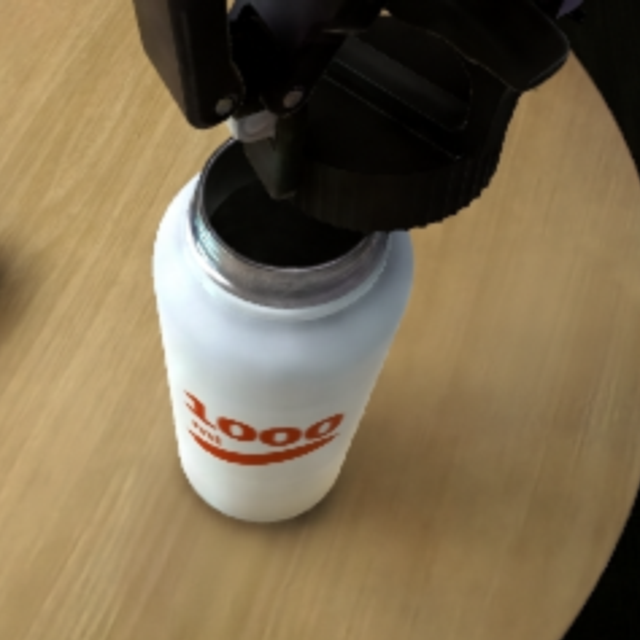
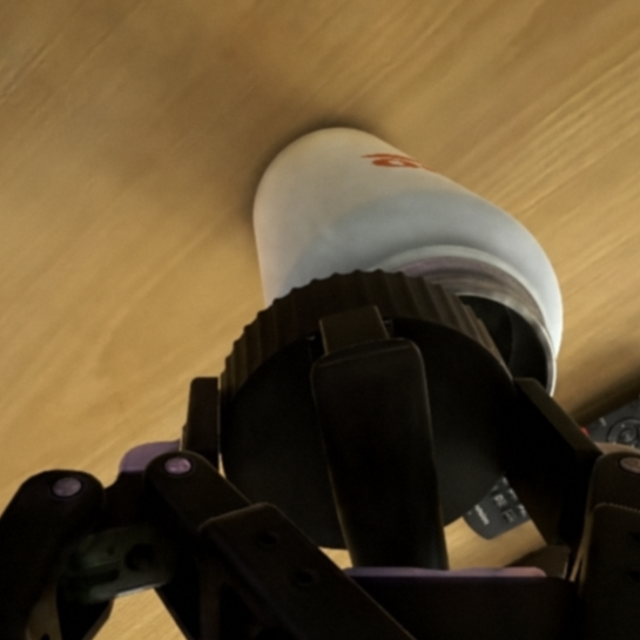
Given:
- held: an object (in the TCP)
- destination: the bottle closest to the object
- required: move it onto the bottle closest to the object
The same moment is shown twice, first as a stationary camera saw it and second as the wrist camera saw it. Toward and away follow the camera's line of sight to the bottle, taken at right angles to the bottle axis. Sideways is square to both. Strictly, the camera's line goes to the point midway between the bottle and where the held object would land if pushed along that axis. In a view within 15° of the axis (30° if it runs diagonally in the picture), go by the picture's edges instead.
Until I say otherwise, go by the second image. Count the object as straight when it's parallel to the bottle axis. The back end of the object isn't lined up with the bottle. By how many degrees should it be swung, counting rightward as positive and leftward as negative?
+4.7°

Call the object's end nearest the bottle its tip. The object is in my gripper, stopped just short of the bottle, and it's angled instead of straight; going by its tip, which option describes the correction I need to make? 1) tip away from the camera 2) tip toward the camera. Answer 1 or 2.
1

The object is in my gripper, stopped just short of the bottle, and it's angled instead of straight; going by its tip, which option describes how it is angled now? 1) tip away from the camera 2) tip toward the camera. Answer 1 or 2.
2

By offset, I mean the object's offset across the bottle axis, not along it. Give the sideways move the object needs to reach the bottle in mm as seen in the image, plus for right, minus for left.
+21 mm

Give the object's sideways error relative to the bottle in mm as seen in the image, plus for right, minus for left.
-21 mm

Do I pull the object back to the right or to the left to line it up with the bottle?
right

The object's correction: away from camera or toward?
Away from the camera.
